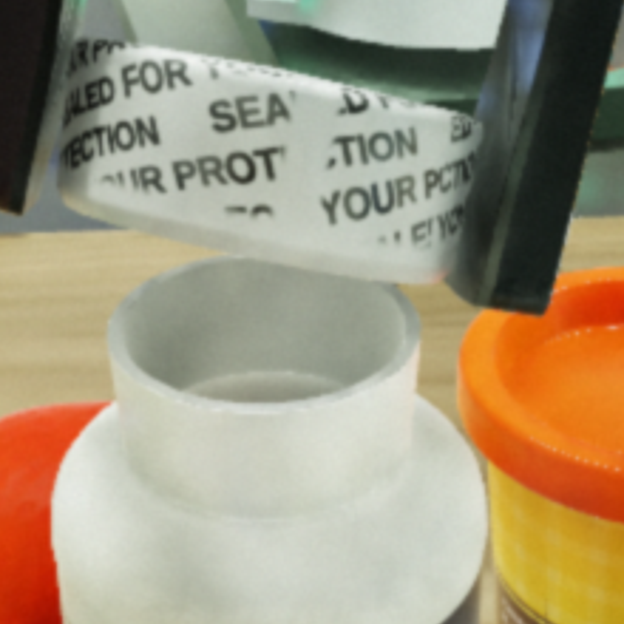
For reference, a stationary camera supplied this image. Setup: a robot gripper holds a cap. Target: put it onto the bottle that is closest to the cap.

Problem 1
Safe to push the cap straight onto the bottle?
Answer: No. Swing the cap's rear end 12° left and 23° to the near side, pivoting on its bottom. Shift the cap 0.8 mm right and 1.8 mm to the far side. Then push it straight on.
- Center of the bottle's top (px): [263, 324]
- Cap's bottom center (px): [253, 245]
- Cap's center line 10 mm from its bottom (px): [272, 143]
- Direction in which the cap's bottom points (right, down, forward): [-0.19, 0.98, 0.07]
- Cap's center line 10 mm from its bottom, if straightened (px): [251, 151]
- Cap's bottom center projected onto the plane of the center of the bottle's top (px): [255, 333]
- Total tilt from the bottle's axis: 26°
